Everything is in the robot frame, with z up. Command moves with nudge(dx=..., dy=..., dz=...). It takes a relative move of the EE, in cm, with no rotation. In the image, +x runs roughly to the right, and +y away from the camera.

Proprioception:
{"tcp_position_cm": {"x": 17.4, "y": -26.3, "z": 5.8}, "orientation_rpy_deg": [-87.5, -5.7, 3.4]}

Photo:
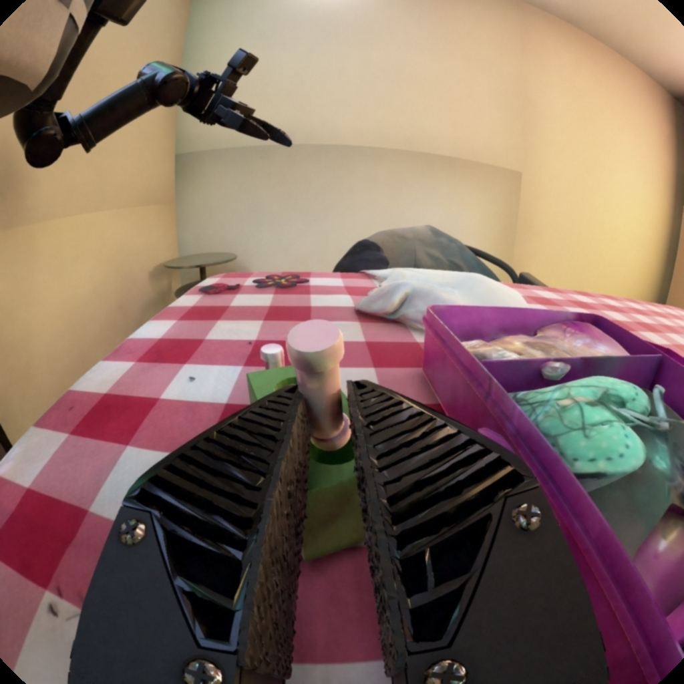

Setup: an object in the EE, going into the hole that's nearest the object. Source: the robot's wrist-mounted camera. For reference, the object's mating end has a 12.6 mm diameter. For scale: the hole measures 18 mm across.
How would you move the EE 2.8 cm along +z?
nudge(dx=0.0, dy=0.0, dz=2.8)
